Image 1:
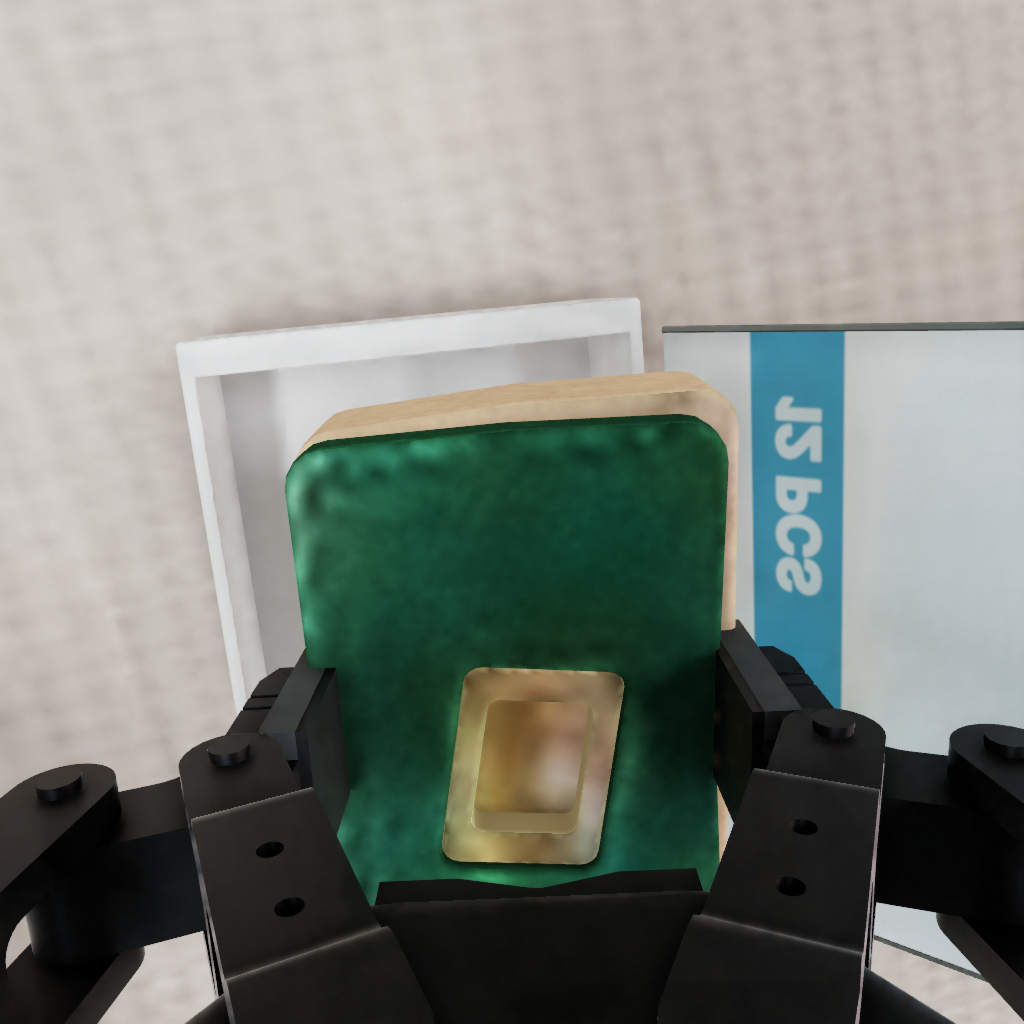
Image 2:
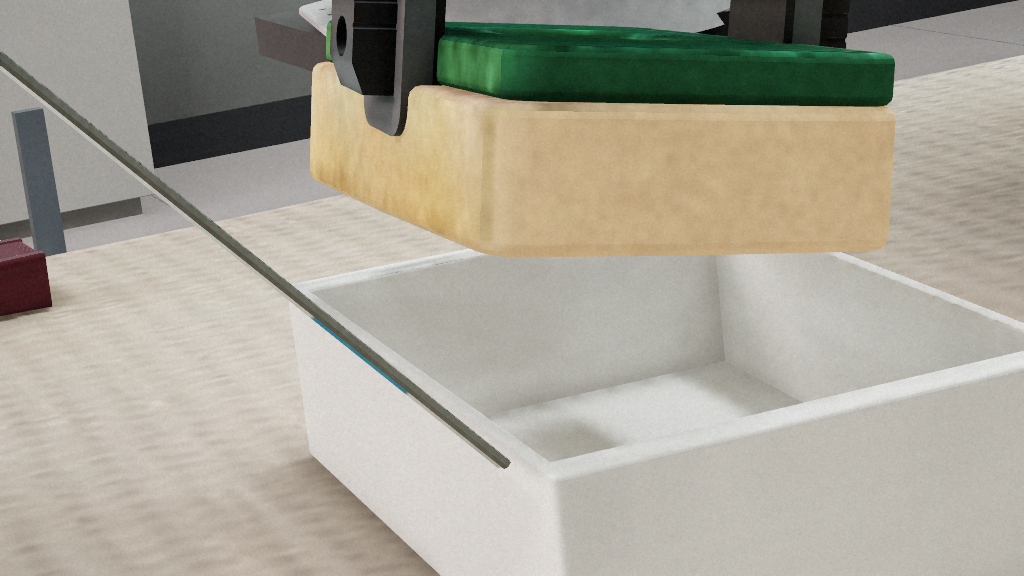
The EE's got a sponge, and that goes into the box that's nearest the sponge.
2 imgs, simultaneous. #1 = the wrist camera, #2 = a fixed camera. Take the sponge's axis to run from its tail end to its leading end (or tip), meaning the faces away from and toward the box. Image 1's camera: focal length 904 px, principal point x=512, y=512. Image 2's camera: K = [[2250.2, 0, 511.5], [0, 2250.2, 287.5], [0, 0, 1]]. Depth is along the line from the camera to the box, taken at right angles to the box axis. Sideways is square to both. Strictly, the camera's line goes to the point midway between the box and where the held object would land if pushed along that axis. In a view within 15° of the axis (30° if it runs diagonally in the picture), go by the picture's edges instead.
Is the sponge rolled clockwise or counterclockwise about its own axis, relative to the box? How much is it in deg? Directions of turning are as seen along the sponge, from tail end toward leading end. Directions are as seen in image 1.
1° clockwise

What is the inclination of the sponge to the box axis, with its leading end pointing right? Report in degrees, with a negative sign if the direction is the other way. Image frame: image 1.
11

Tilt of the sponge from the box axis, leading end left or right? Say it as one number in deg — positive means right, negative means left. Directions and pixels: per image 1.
11

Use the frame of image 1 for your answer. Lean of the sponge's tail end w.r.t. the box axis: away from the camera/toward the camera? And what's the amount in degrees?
0°

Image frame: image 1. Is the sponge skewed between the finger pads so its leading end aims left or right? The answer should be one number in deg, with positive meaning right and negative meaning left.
0

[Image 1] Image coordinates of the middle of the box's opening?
x=453, y=650

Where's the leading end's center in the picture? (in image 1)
x=521, y=677

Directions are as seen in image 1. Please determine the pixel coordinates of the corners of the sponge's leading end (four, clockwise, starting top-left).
x=300, y=391, x=709, y=367, x=705, y=914, x=368, y=932

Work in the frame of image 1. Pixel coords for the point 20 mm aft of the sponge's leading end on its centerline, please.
x=524, y=733

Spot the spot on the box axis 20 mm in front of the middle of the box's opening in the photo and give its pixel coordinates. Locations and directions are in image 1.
x=466, y=689

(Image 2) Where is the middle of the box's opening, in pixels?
x=641, y=311

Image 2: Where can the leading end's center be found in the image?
x=574, y=212

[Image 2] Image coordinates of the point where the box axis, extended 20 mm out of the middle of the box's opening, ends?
x=630, y=199

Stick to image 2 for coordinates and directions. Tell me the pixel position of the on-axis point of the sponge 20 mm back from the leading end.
x=579, y=93

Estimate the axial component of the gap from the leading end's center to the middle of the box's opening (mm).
19.8

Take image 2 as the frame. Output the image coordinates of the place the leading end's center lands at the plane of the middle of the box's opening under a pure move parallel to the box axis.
x=586, y=323

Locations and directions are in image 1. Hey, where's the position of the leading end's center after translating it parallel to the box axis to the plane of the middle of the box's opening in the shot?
x=503, y=640

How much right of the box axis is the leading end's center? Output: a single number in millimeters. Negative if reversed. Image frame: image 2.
-9.8

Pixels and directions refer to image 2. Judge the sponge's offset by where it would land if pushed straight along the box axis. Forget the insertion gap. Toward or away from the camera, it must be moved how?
Away from the camera
